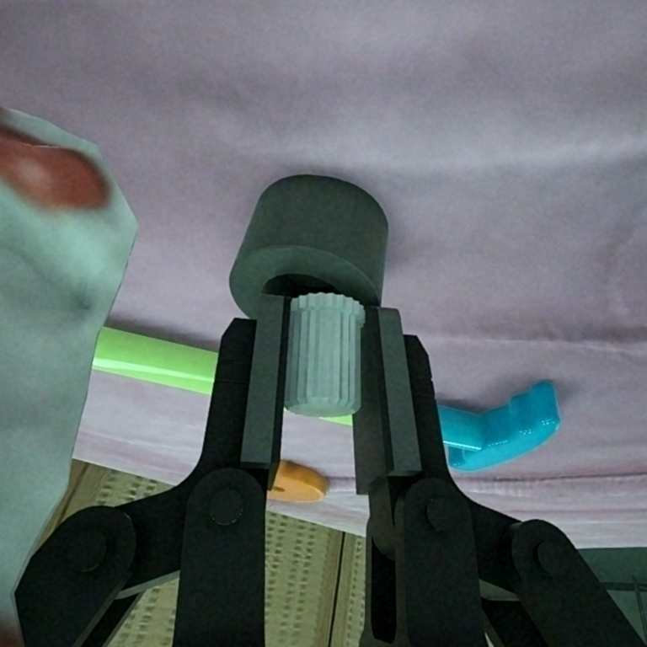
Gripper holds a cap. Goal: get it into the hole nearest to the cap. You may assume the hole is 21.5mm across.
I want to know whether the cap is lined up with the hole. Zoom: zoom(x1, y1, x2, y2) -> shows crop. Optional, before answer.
zoom(210, 190, 480, 460)
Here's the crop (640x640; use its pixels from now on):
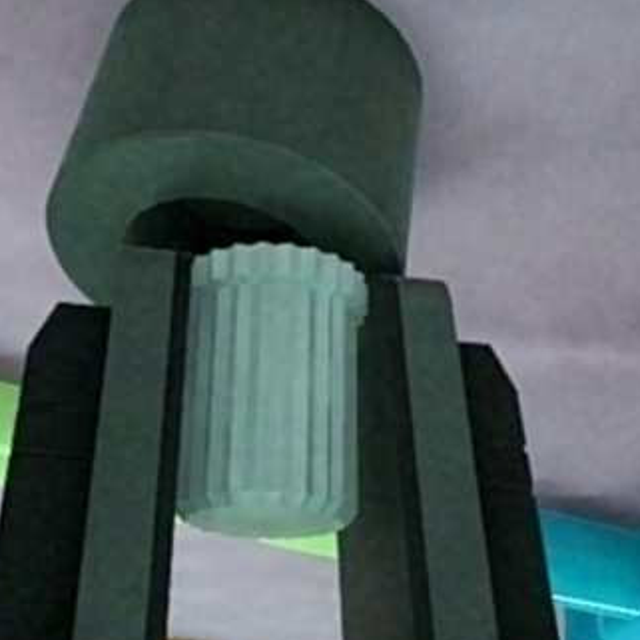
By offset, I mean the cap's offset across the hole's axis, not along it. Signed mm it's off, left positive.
-5 mm
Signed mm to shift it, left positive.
5 mm
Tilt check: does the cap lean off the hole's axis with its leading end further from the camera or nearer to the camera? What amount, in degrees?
10° nearer
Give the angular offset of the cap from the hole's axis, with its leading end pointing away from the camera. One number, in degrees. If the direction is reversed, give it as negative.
-10
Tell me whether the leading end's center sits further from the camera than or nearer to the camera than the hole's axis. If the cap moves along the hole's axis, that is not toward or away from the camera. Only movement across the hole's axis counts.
nearer
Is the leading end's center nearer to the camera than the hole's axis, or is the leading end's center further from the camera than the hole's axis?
nearer
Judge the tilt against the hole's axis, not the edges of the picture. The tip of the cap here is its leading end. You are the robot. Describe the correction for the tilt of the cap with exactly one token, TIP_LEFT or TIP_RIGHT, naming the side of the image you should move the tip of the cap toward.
TIP_RIGHT
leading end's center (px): (272, 286)
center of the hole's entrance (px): (221, 265)
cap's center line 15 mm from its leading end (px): (267, 433)
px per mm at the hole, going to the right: 9.4
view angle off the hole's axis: 54°
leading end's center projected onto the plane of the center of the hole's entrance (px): (280, 243)
